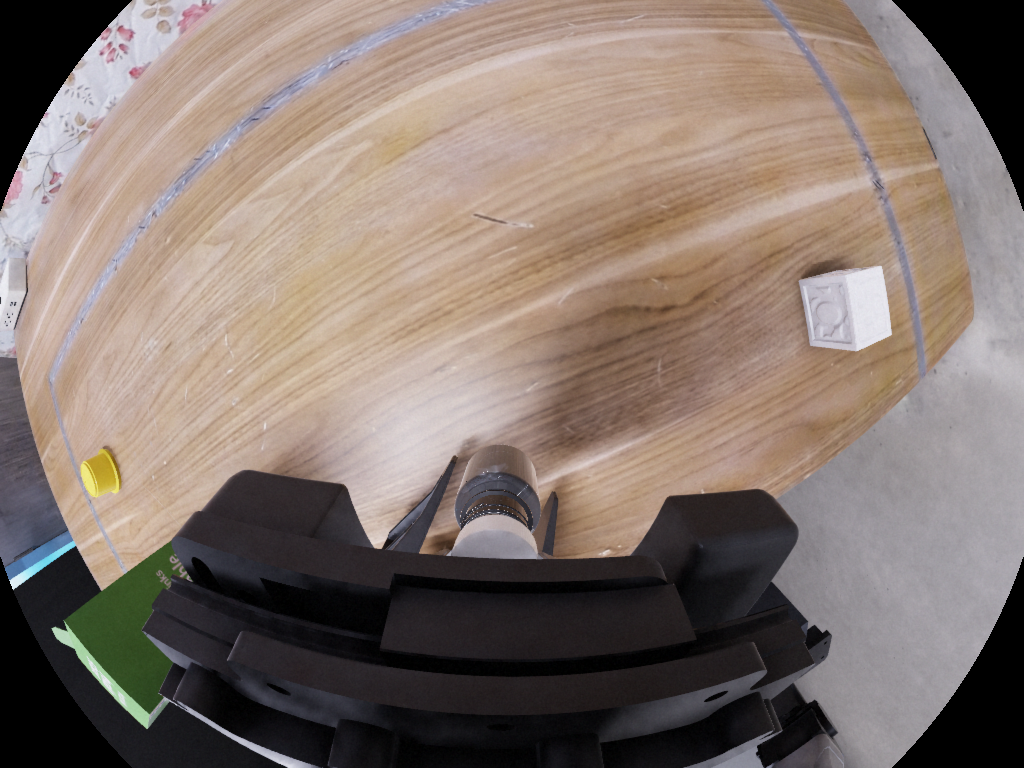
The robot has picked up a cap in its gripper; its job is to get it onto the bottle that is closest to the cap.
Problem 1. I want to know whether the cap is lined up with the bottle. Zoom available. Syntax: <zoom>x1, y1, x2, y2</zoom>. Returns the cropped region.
<zoom>420, 460, 550, 590</zoom>
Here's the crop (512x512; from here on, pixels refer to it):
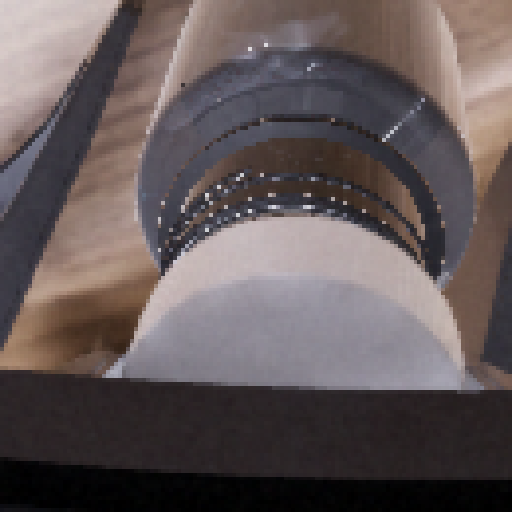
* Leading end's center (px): (298, 365)
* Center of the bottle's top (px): (294, 319)
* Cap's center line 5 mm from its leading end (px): (296, 383)
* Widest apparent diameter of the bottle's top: 282 px
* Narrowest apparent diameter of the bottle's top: 229 px
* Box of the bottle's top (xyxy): [154, 199, 435, 428]
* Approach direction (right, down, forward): [0.01, -0.15, 0.99]
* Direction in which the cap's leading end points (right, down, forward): [0.00, 0.04, 1.00]
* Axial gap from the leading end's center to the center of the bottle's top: 6.8 mm
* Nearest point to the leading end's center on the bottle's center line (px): (291, 351)
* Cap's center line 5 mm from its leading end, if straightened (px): (296, 390)

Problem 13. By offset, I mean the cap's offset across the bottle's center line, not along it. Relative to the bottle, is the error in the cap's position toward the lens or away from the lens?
Away from the lens

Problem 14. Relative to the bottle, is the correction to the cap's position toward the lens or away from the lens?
Toward the lens

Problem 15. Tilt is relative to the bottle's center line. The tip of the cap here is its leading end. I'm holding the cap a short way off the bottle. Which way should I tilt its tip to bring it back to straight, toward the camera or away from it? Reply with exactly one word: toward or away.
toward
